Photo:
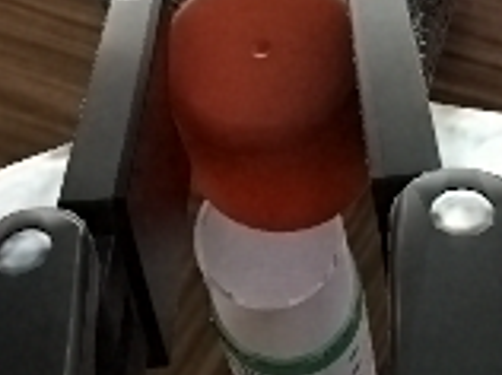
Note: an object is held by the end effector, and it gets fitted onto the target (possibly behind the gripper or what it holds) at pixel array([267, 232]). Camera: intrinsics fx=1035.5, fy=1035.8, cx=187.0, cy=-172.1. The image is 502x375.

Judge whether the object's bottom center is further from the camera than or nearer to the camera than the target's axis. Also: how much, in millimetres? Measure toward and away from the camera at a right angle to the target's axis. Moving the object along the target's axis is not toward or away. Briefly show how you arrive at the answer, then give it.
Bottom at [282, 137], target at [267, 232]
Gap along the axis ≈ 29.8 mm
Pushed straight on, it lands at [305, 237]
Its miss has a component of 13.5 px nearer to the camera
Scale that way ≈ 6.31 px/mm
Offset = 13.5 / 6.31 = 2.1 mm
Final answer: Nearer, 2.1 mm
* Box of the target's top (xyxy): [193, 163, 343, 309]
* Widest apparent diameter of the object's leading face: 195 px
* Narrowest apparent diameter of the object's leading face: 178 px
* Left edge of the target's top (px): [194, 251]
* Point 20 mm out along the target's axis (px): [250, 169]
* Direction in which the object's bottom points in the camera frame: [0.19, 0.70, 0.69]
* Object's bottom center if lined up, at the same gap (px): [240, 133]
